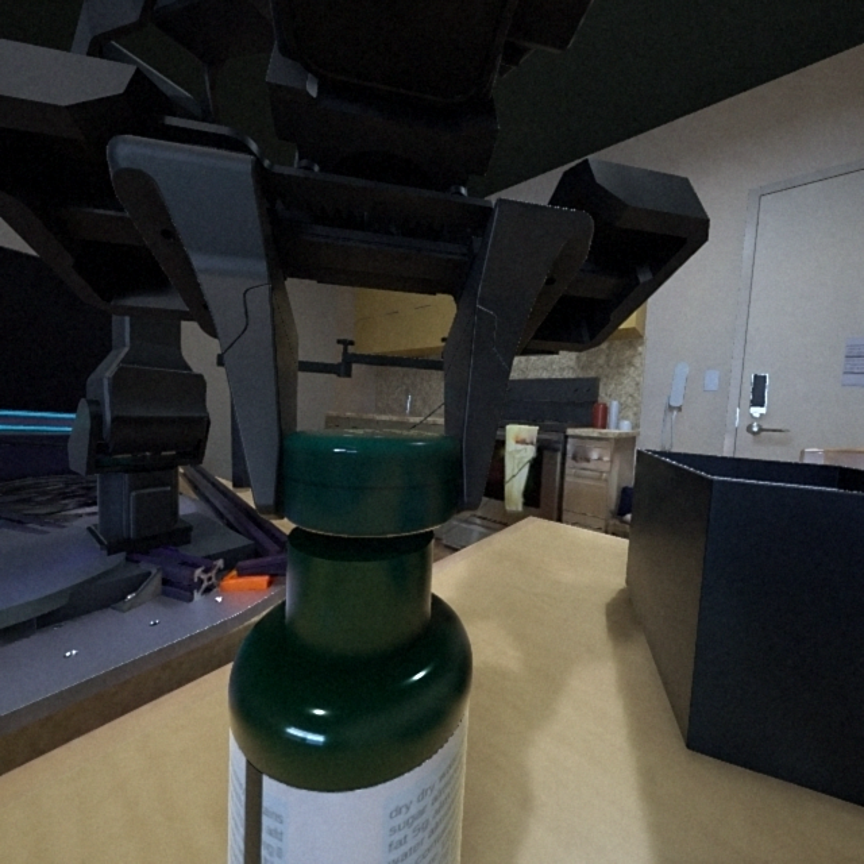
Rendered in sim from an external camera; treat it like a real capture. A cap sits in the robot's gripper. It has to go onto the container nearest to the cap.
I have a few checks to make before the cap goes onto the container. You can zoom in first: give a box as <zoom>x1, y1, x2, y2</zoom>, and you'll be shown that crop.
<zoom>190, 360, 480, 650</zoom>
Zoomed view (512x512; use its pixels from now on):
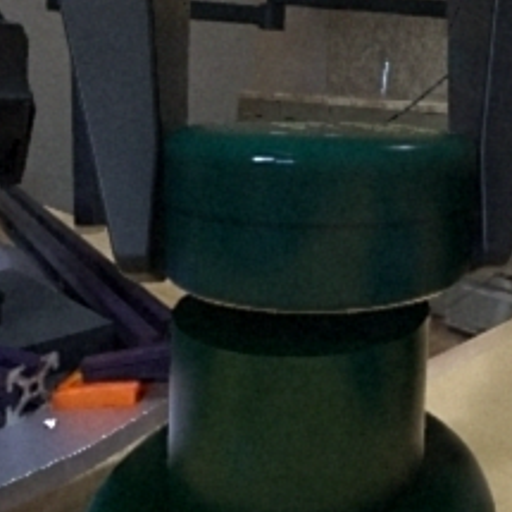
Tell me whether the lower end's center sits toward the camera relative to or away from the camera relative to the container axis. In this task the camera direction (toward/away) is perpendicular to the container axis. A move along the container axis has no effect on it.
Away
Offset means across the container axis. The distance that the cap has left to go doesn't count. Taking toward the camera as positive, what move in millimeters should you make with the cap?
6.1 mm
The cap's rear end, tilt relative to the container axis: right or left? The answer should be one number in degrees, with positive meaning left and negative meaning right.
1
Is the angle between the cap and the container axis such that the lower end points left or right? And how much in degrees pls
1 degree right
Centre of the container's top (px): (306, 302)
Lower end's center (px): (323, 262)
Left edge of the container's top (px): (173, 304)
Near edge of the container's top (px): (302, 358)
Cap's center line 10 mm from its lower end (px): (325, 188)
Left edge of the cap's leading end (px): (168, 264)
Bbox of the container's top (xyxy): [172, 266, 429, 357]
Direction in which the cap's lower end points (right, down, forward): [-0.04, 1.00, 0.05]
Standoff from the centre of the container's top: 3.3 mm
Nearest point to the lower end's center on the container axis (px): (307, 277)
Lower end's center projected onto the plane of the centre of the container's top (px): (322, 286)
